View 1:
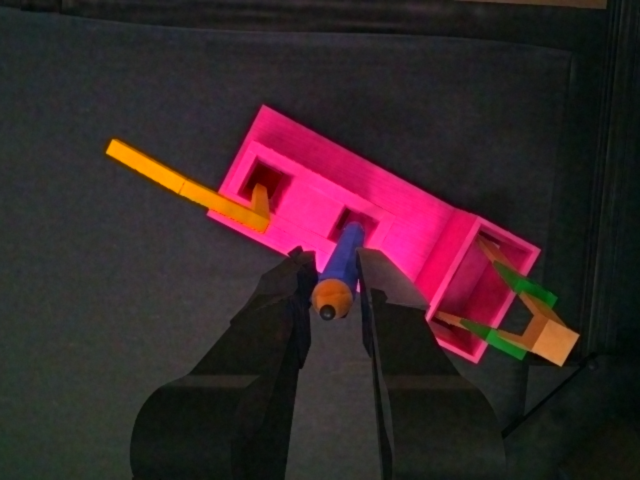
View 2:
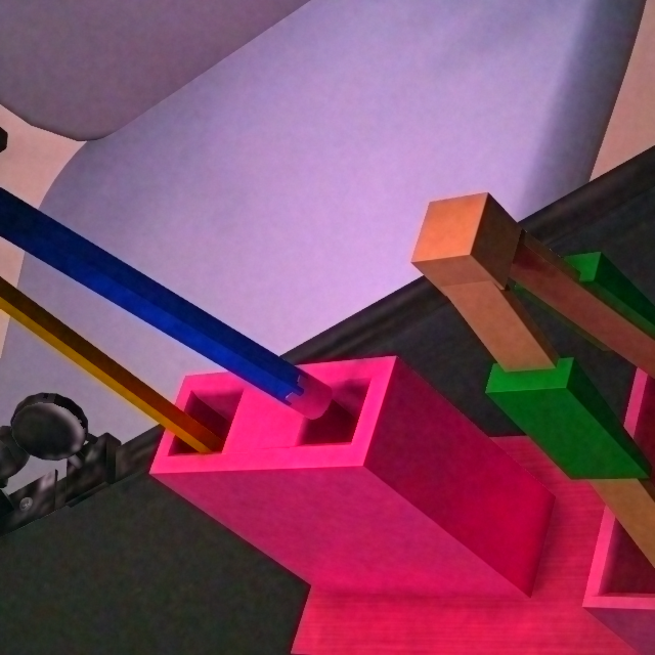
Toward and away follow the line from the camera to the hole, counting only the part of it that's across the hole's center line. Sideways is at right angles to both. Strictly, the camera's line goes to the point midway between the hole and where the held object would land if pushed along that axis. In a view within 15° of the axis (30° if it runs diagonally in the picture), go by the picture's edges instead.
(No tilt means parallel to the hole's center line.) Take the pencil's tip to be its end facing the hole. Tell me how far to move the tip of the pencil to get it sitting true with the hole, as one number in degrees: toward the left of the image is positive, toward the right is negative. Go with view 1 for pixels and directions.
10°
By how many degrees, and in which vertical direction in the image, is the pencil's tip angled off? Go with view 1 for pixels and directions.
2° down
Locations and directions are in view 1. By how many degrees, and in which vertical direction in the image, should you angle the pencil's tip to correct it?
2° up
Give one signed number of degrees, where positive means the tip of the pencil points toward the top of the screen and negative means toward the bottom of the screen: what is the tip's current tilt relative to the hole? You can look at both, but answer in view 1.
-2
